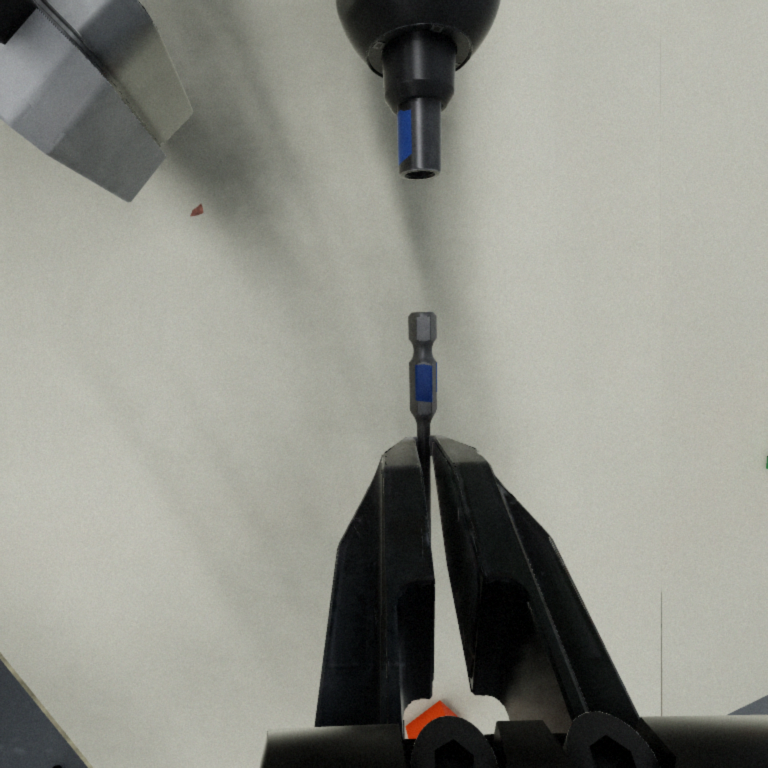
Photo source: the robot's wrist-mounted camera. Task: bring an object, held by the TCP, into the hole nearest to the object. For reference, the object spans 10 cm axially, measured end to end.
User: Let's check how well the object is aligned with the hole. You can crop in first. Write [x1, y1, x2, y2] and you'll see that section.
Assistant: [260, 90, 620, 450]
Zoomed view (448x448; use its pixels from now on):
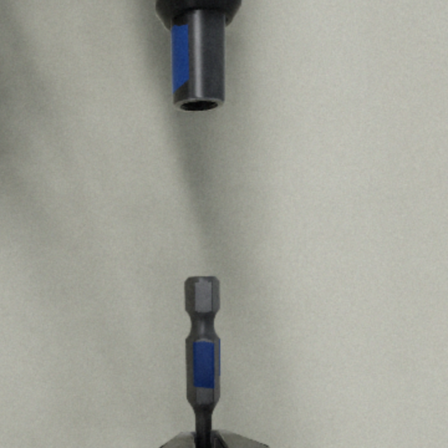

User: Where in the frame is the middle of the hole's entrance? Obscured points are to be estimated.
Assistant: [198, 106]

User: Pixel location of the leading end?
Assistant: [201, 276]

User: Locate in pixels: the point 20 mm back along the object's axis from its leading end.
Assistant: [203, 373]

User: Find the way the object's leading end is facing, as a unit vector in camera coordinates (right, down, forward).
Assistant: [-0.03, -0.98, -0.20]

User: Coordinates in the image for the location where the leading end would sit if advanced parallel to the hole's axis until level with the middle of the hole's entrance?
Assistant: [200, 97]

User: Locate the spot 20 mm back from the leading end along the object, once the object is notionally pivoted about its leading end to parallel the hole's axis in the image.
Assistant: [202, 371]

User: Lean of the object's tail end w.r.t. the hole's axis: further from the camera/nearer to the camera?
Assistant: Nearer

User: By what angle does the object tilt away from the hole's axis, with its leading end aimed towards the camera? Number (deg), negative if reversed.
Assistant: -3.1

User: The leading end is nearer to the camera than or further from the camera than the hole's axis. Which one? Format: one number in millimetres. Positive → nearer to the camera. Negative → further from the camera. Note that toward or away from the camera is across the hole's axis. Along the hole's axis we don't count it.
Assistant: +6.1

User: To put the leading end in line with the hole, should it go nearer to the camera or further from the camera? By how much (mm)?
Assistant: Further, 6.1 mm
